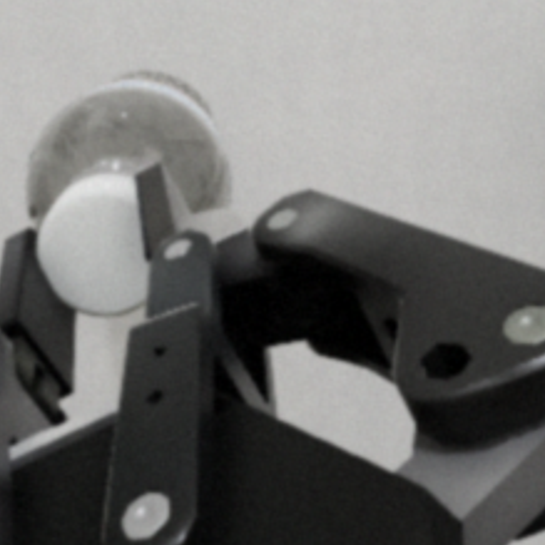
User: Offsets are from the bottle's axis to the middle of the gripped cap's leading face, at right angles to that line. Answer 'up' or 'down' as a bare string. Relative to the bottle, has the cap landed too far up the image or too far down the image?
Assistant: up
